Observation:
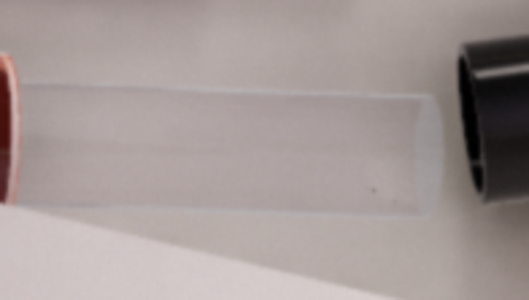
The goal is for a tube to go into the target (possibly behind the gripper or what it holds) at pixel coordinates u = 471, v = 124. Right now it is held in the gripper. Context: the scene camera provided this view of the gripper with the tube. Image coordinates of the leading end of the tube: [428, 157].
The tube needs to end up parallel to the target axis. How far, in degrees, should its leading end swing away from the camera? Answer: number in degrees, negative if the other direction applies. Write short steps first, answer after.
If it were straight, the tube would be seen about 84° from end-on
It's seen about 75° from end-on
Its rear end leans 84 - 75 = 9° nearer to the camera, so its leading end points further from the camera
So: -9

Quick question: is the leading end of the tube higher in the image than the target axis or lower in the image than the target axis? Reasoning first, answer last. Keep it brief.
Leading end at [428, 157], target at [471, 124]
Gap along the axis ≈ 3.6 mm
Pushed straight in, it lands at [470, 151]
Its miss has a component of 27.0 px toward the bottom of the picture
Scale that way ≈ 12.02 px/mm
Offset = 27.0 / 12.02 = 2.2 mm
So: Lower

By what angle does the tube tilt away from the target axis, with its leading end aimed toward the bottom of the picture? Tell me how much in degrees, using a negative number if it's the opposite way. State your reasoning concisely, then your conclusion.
Leading end at [428, 157]
30 mm back along its center line: [75, 145]
If it were straight, that would be at [71, 205]
The difference has a component of 58.3 px toward the top of the picture
At about 12.13 px/mm, that's 58.3 / 12.13 = 4.8 mm
Its rear end leans asin(4.8 / 30) = 9° that way, so its leading end points toward the bottom of the picture
So: +9

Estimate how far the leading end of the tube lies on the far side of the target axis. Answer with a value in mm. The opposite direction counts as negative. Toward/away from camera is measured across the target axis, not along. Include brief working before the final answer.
Leading end at [428, 157], target at [471, 124]
Gap along the axis ≈ 3.6 mm
Pushed straight in, it lands at [470, 151]
Its miss has a component of 4.0 px further from the camera
Scale that way ≈ 1.29 px/mm
Offset = 4.0 / 1.29 = 3.1 mm
So: +3.1
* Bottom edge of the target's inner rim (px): [480, 194]
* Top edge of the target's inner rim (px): [461, 54]
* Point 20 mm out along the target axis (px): [232, 156]
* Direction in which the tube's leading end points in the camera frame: [0.97, 0.04, 0.25]
